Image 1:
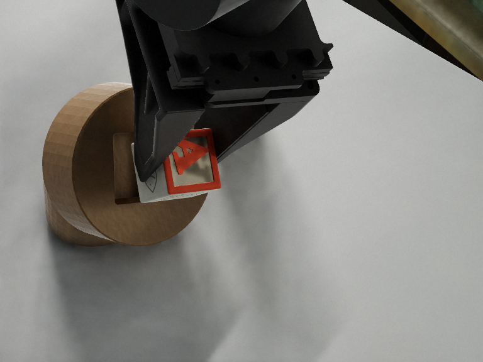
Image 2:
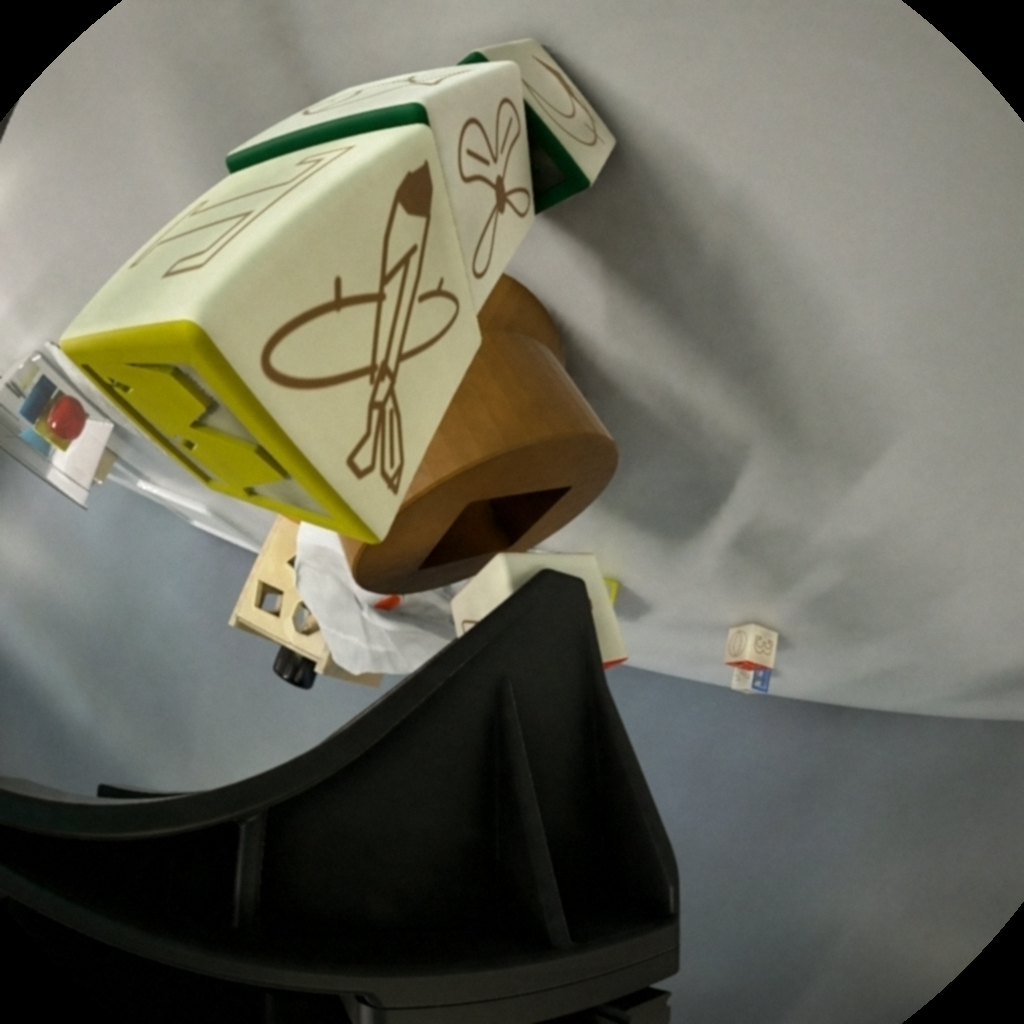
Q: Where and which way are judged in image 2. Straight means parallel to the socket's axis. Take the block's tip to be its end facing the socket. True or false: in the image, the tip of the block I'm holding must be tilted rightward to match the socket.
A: False
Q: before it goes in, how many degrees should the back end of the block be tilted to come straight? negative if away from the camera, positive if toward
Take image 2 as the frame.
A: -9.2°
